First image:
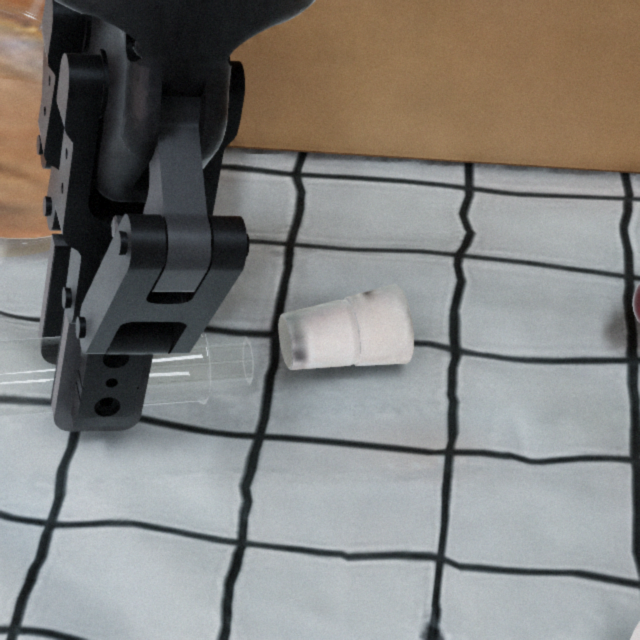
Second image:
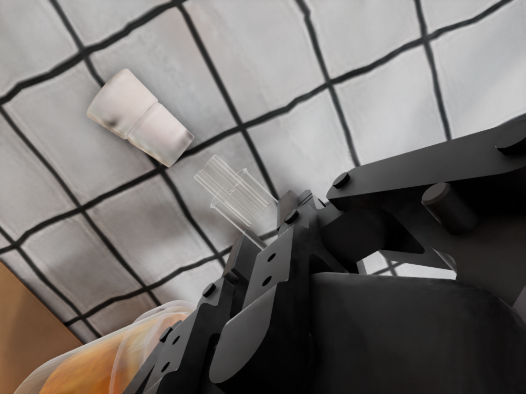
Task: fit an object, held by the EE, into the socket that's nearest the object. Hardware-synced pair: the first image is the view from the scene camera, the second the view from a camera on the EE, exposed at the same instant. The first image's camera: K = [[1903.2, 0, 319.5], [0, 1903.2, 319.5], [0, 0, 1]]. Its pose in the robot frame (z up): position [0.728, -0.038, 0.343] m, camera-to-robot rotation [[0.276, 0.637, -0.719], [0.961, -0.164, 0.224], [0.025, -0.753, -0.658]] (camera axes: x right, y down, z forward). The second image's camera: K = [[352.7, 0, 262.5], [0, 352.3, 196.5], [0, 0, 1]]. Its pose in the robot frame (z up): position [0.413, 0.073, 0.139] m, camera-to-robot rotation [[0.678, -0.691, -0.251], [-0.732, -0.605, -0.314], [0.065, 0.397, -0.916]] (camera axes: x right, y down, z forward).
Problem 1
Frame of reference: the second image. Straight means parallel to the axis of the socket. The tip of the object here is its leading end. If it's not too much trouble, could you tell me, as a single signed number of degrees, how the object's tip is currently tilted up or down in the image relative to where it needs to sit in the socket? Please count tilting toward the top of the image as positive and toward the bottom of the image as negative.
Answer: +3°

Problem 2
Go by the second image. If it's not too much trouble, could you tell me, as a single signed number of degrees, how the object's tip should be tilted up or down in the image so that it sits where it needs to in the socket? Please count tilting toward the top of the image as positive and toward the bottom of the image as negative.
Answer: -3°

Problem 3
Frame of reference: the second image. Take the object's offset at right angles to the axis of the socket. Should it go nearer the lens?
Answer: Yes

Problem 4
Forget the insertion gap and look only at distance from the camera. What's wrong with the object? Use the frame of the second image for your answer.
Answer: Too far from the camera.

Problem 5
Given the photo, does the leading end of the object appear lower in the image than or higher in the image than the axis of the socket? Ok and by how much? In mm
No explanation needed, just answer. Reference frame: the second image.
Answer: 1.5 mm higher

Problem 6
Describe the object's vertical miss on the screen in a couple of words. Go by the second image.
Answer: Too far up

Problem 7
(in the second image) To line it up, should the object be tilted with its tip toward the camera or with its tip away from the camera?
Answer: Tilt it 4° with its tip toward the camera.

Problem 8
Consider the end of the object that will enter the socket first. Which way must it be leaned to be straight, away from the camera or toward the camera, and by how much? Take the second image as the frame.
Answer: Toward the camera, 4°
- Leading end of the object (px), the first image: (248, 360)
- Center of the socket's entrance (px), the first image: (285, 342)
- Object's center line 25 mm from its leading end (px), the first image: (153, 367)
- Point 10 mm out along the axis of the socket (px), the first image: (248, 347)
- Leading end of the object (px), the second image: (204, 165)
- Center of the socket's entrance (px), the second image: (181, 152)
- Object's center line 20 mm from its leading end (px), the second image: (241, 199)
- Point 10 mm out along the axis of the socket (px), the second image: (203, 169)
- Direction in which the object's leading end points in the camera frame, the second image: [-0.71, -0.66, -0.23]
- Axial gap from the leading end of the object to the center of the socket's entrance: 10.0 mm
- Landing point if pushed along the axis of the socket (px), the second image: (184, 149)
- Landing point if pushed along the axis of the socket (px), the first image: (285, 354)
